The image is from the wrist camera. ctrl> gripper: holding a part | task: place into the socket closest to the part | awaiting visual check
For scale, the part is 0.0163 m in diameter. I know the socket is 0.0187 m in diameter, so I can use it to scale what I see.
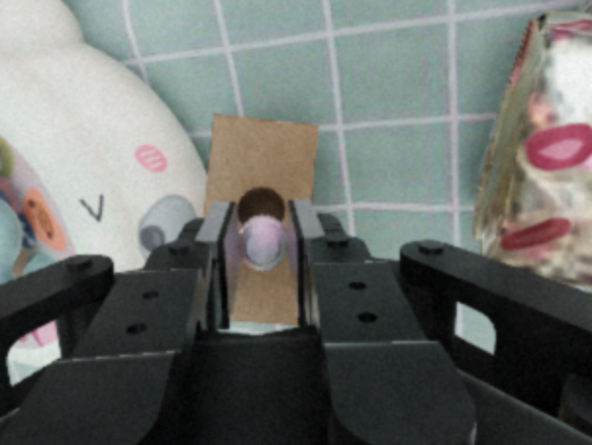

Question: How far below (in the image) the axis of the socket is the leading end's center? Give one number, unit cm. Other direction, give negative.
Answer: +0.8
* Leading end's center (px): (262, 239)
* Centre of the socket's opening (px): (261, 212)
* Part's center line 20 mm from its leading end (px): (262, 246)
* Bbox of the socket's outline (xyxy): [235, 186, 287, 238]
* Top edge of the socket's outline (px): (261, 186)
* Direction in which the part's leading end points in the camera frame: [-0.08, -0.01, 1.00]
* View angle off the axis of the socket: 3°
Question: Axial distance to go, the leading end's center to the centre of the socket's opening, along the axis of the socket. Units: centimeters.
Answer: Unclear when looking along the axis: roughly 1.1 to 2.9 cm. A side view would help.
